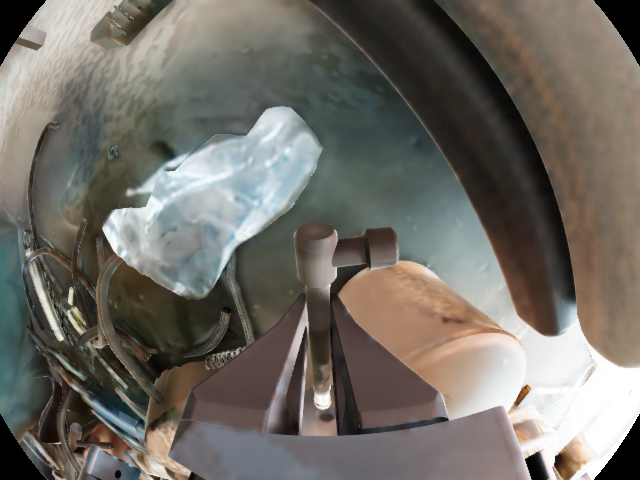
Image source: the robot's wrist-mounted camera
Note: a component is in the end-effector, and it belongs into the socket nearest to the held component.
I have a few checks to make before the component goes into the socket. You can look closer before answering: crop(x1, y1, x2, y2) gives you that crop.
crop(280, 360, 380, 460)
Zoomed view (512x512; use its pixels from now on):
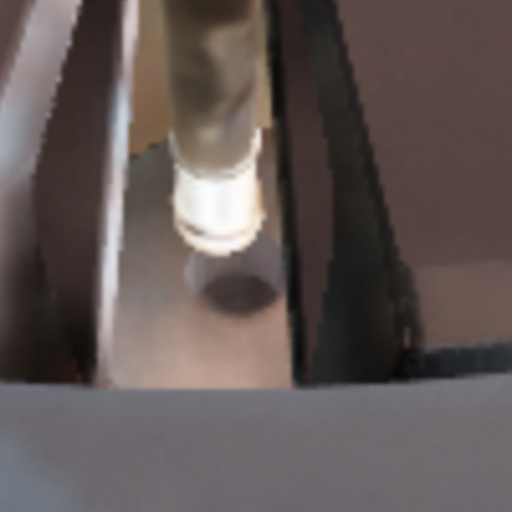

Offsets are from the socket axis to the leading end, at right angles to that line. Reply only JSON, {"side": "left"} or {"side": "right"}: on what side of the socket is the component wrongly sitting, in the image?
{"side": "left"}

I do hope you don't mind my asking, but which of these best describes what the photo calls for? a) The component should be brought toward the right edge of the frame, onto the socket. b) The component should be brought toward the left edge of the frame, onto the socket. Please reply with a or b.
a

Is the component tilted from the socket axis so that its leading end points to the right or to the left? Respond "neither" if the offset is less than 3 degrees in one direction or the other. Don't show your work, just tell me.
neither

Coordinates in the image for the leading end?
(218,219)

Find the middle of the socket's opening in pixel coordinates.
(237,271)

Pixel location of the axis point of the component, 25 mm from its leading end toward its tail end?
(215,157)

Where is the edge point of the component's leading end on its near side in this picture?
(219,256)

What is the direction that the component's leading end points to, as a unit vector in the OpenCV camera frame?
[0.03, 0.86, 0.51]

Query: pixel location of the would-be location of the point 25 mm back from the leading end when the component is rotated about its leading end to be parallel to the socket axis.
(217,156)

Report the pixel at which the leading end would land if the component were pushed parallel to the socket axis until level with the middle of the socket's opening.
(220,271)

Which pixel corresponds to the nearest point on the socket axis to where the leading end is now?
(238,220)

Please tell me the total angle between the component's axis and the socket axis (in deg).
1
